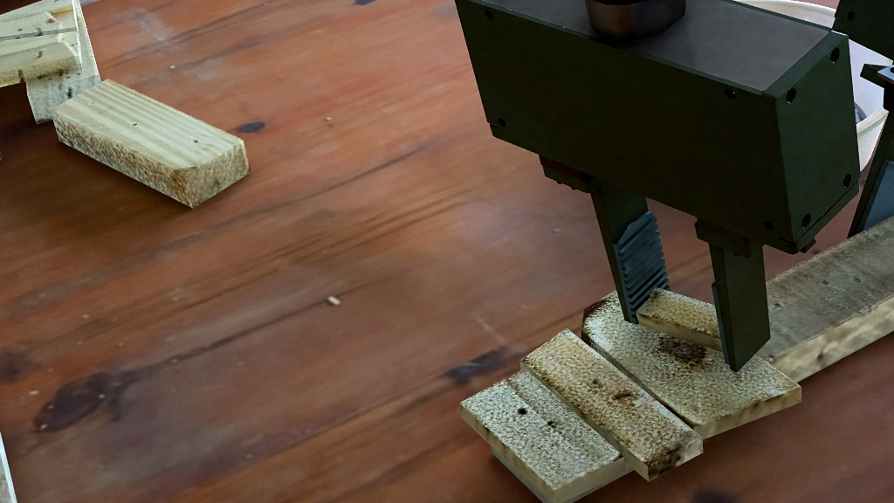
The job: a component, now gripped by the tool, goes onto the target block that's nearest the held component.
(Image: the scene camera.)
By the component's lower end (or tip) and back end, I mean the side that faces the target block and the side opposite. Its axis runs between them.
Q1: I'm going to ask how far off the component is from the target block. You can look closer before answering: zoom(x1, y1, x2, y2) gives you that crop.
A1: zoom(424, 33, 894, 503)
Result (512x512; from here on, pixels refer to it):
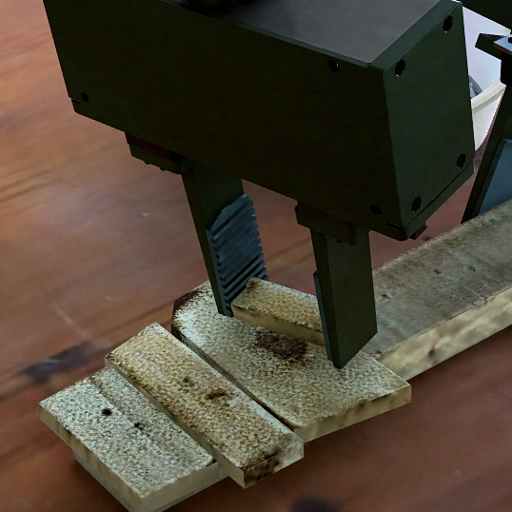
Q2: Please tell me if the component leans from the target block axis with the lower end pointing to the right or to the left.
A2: Right
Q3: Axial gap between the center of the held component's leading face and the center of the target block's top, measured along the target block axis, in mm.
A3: 5.5 mm
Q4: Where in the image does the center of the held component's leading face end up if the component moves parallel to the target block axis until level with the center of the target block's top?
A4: (298, 332)
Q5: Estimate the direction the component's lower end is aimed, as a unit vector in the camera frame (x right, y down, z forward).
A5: [0.26, 0.71, 0.65]
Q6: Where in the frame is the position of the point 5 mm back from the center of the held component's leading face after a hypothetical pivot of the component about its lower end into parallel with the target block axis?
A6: (297, 311)
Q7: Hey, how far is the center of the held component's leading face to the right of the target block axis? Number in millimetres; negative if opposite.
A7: 10.1
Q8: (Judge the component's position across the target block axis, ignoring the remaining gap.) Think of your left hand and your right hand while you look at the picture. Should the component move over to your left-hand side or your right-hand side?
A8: It should move over to the left-hand side.
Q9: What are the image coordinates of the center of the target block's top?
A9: (272, 342)
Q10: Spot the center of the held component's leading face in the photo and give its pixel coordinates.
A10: (297, 321)
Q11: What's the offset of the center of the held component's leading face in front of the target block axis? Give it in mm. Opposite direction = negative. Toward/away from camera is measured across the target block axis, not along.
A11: -5.8
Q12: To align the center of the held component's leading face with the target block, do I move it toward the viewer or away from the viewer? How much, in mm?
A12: Toward, 5.8 mm
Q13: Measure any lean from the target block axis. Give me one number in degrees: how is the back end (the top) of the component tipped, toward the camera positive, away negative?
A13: +9°
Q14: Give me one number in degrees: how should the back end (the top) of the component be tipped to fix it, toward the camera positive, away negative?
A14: -9°
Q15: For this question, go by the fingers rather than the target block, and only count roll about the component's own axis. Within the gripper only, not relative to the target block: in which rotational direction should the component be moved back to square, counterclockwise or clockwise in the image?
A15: Clockwise
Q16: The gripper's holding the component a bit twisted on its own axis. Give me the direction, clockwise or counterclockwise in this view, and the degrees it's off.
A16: Counterclockwise, 7°
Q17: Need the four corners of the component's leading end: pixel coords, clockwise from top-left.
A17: (255, 290), (362, 325), (342, 354), (234, 318)
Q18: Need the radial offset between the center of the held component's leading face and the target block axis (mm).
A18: 11.6 mm
